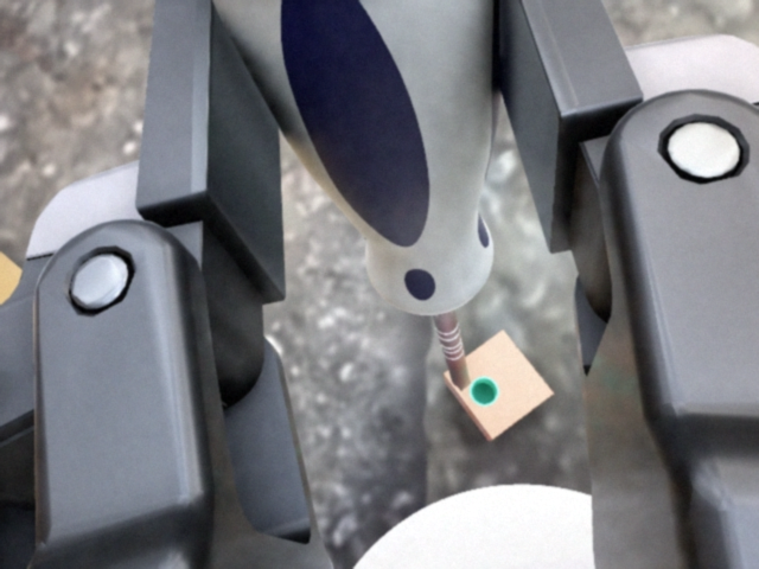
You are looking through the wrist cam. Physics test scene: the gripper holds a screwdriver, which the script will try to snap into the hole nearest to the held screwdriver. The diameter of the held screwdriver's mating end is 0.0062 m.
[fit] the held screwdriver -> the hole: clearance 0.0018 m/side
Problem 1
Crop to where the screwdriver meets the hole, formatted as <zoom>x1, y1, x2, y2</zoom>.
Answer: <zoom>400, 330, 520, 450</zoom>
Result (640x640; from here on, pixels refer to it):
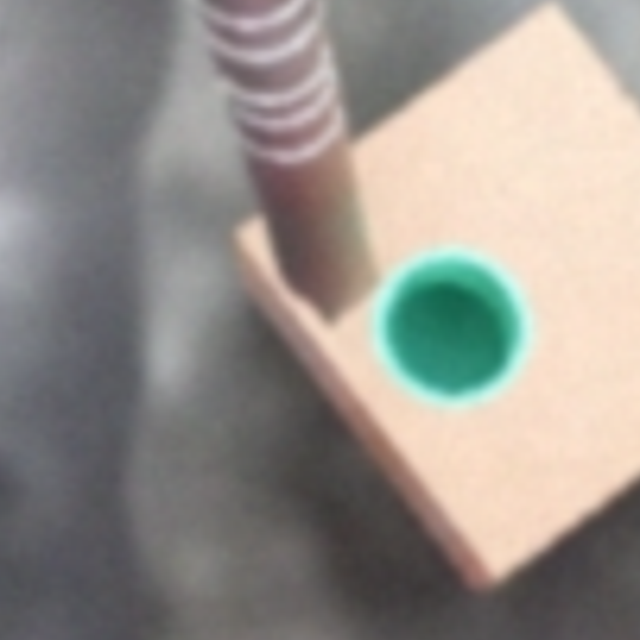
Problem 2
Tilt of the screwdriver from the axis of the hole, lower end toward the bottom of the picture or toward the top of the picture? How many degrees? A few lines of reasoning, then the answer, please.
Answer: Lower end at (338, 311)
50 mm back along its center line: (277, 73)
If it were straight, that would be at (341, 232)
The difference has a component of 161.9 px toward the top of the picture
At about 18.22 px/mm, that's 161.9 / 18.22 = 8.9 mm
Its upper end leans asin(8.9 / 50) = 10° that way, so its lower end points toward the bottom of the picture
Final answer: down, 10 deg
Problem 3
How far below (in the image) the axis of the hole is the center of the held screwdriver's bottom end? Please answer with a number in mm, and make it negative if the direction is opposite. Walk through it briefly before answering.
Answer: Lower end at (338, 311), hole at (451, 326)
Gap along the axis ≈ 18.6 mm
Pushed straight in, it lands at (337, 332)
Its miss has a component of 5.1 px toward the bottom of the picture
Scale that way ≈ 13.68 px/mm
Offset = 5.1 / 13.68 = 0.4 mm
Final answer: 0.4
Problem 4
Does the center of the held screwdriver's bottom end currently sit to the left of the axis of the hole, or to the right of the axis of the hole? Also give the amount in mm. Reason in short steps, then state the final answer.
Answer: Lower end at (338, 311), hole at (451, 326)
Gap along the axis ≈ 18.6 mm
Pushed straight in, it lands at (337, 332)
Its miss has a component of 114.7 px left
Scale that way ≈ 13.79 px/mm
Offset = 114.7 / 13.79 = 8.3 mm
Final answer: left, 8.3 mm
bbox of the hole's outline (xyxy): [383, 259, 520, 394]
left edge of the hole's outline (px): (382, 327)
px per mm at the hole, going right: 13.8
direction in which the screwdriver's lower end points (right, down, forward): [0.18, 0.41, 0.89]
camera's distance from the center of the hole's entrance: 25.3 cm
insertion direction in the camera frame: [0.12, 0.24, 0.96]
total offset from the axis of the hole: 8.3 mm
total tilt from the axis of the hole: 11 deg
